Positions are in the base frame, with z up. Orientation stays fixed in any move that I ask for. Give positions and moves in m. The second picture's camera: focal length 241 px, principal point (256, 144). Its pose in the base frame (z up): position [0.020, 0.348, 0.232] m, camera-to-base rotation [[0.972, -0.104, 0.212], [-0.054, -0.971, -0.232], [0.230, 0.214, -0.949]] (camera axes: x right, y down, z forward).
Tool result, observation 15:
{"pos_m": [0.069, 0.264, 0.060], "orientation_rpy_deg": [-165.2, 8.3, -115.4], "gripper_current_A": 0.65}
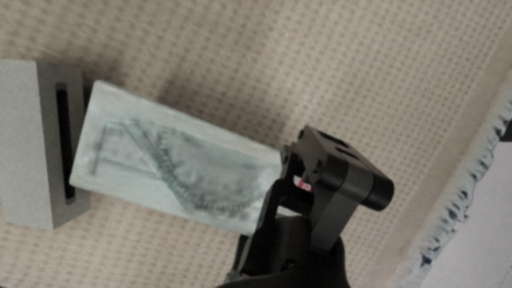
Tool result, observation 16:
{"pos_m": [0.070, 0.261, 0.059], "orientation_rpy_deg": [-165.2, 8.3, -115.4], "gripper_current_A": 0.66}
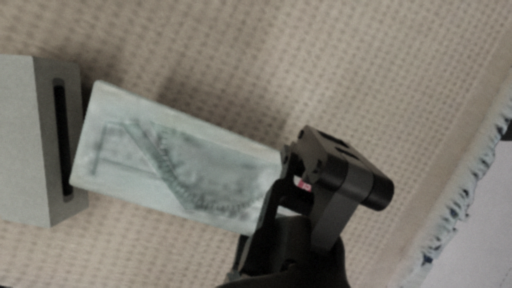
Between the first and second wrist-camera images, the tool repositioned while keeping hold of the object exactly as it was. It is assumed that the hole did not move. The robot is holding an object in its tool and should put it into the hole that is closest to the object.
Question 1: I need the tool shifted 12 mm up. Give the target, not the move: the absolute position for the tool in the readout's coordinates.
[0.070, 0.261, 0.071]
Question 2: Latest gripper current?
0.66 A
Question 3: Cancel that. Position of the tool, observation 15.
[0.069, 0.264, 0.060]
